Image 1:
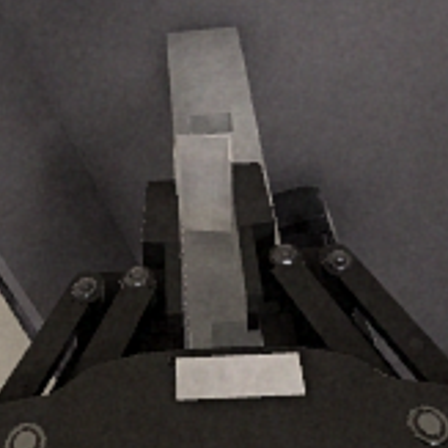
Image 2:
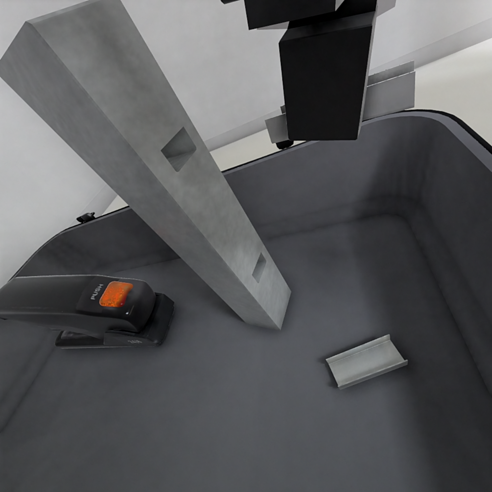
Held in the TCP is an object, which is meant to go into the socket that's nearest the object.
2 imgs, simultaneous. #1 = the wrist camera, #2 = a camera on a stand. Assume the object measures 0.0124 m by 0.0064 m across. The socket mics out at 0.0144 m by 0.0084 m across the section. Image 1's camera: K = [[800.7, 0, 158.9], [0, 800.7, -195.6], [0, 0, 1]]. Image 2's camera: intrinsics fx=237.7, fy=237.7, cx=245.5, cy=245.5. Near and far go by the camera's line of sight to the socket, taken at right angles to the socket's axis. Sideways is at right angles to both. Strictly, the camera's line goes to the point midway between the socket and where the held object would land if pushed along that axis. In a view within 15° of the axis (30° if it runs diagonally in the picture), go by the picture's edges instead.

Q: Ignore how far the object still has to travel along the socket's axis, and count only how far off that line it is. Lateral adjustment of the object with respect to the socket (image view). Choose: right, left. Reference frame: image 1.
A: Right
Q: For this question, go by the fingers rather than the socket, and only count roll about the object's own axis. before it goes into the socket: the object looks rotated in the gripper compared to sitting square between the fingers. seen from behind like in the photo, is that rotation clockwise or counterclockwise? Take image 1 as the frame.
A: clockwise
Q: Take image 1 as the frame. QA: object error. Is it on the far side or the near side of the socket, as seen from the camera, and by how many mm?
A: Far side, 3.3 mm
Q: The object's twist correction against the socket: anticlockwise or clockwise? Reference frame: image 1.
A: The twist correction is anticlockwise.
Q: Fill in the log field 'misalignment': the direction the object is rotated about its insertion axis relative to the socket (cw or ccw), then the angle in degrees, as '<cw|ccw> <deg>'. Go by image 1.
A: cw 10
